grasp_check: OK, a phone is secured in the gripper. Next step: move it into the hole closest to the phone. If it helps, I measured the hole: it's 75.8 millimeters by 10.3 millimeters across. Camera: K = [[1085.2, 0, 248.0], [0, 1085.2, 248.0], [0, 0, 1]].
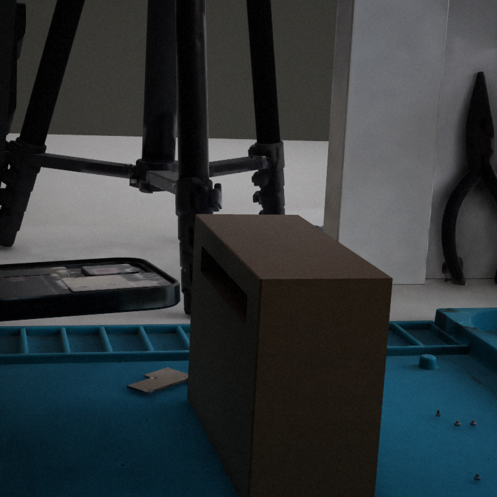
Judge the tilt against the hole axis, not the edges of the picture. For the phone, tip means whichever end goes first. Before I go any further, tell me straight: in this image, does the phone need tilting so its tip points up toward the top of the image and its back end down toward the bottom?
No

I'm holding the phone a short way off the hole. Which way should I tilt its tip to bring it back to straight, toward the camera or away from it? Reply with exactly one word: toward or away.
toward

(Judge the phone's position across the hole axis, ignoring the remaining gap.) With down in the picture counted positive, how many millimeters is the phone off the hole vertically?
-1.3 mm

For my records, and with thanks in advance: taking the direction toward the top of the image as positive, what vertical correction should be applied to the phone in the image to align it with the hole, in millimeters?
-1.3 mm

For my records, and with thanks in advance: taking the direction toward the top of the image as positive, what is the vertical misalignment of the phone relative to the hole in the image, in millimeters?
+1.3 mm
